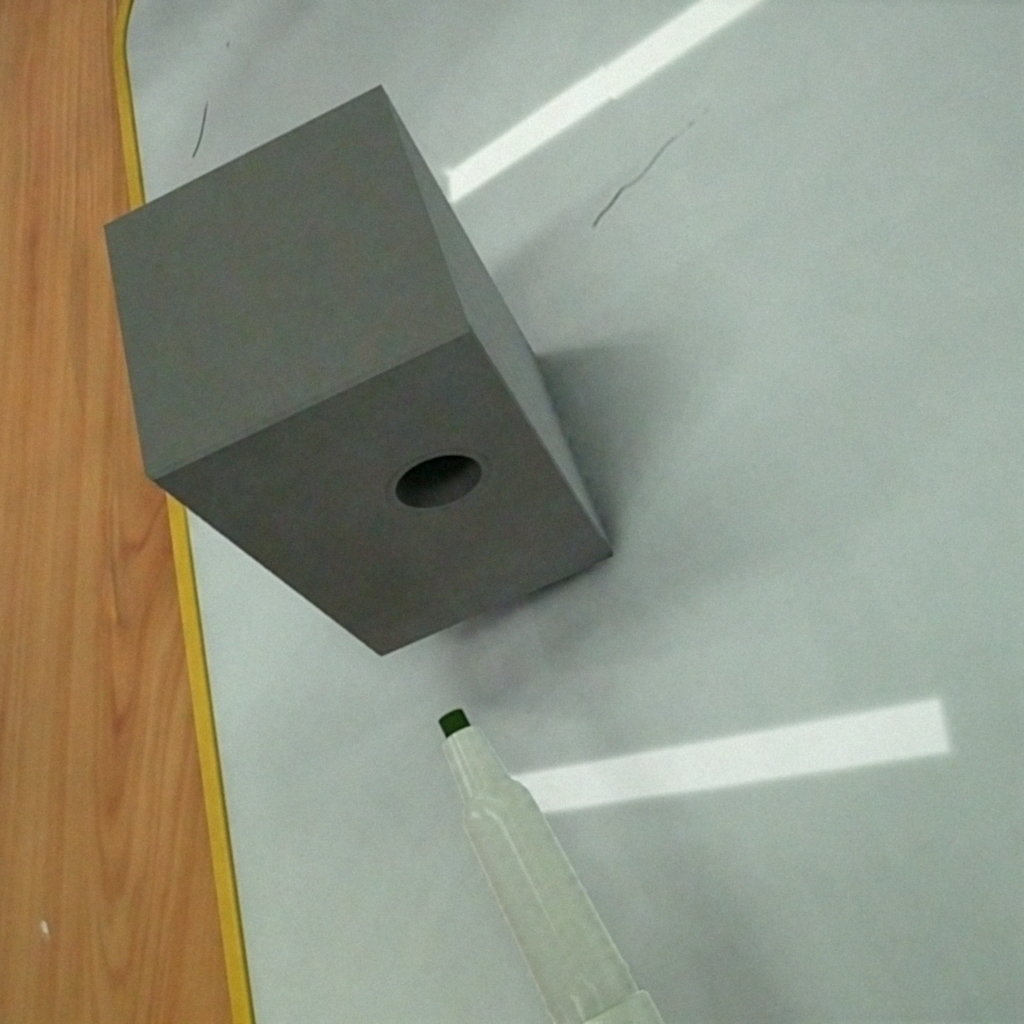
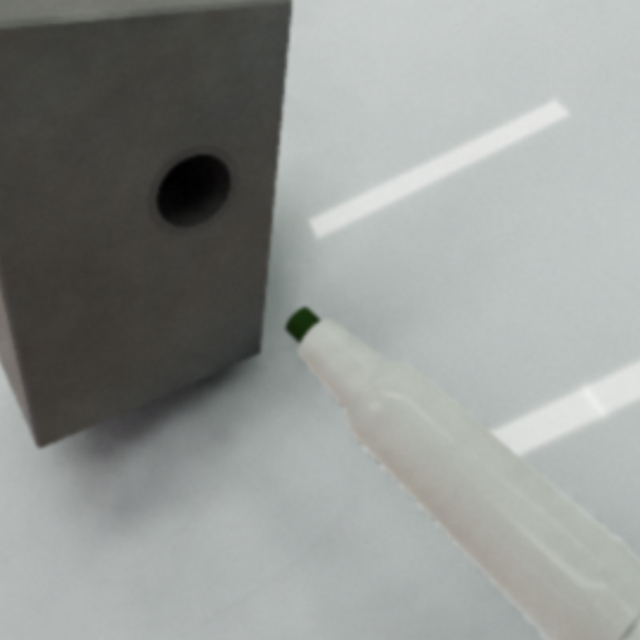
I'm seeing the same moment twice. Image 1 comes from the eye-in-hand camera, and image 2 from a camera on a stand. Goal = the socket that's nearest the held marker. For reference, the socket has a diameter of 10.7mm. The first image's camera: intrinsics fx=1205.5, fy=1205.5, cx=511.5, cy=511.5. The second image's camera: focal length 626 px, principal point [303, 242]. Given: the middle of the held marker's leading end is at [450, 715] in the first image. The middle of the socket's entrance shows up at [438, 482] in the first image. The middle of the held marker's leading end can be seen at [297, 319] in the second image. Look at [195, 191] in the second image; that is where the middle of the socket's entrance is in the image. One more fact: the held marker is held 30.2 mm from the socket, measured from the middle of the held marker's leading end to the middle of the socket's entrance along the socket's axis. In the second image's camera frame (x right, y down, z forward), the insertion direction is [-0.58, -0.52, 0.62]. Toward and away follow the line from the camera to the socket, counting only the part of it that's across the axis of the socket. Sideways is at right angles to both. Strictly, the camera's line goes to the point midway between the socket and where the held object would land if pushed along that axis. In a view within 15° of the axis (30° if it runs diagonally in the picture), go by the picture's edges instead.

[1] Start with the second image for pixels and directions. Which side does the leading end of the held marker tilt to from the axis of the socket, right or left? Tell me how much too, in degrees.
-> left, 2.6°
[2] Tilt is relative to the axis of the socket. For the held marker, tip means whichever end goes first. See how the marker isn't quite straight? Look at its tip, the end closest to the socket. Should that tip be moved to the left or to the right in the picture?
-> Right
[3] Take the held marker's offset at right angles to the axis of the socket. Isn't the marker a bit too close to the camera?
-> Yes
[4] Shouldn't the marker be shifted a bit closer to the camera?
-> No
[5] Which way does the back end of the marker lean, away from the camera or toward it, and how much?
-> Away from the camera, 10.7 degrees.
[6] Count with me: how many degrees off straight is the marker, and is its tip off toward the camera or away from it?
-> 10.7 degrees, toward the camera.
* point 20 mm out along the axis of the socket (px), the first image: [484, 625]
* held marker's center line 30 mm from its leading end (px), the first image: [587, 988]
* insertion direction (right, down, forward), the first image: [-0.29, -0.82, 0.50]
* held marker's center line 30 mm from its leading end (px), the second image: [583, 588]
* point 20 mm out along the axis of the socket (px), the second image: [280, 277]
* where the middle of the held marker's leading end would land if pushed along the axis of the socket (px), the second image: [155, 171]
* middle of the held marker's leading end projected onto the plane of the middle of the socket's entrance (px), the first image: [383, 484]
